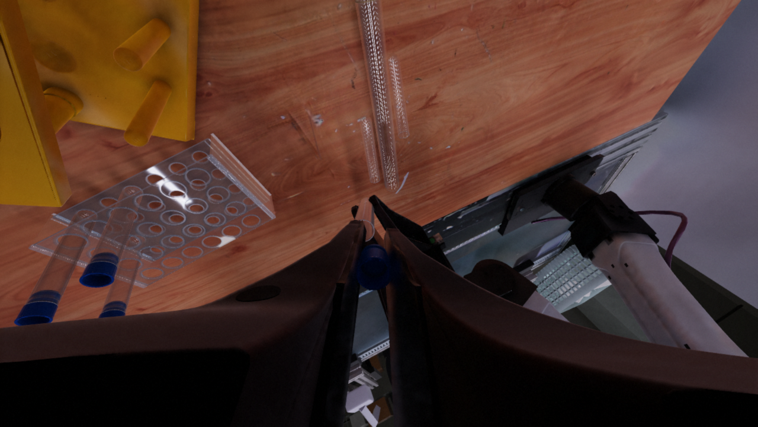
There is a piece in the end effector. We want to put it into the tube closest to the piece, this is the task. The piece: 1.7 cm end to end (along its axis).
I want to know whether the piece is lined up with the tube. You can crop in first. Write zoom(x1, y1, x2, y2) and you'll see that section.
zoom(310, 190, 410, 290)
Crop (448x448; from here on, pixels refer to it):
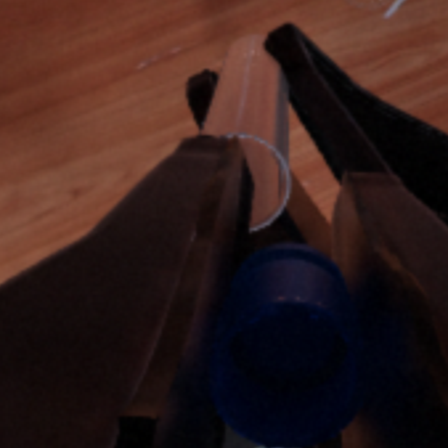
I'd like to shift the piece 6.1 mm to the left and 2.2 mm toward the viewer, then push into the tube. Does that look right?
Yes. It's already straight, so go ahead.
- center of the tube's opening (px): (238, 183)
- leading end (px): (288, 291)
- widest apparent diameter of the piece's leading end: 116 px
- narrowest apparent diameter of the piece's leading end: 107 px
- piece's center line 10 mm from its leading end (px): (288, 339)
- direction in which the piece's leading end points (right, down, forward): [-0.02, -0.24, 0.97]
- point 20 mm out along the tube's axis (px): (228, 244)
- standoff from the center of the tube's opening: 25.4 mm
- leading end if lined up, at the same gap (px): (225, 265)
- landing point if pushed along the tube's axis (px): (288, 205)
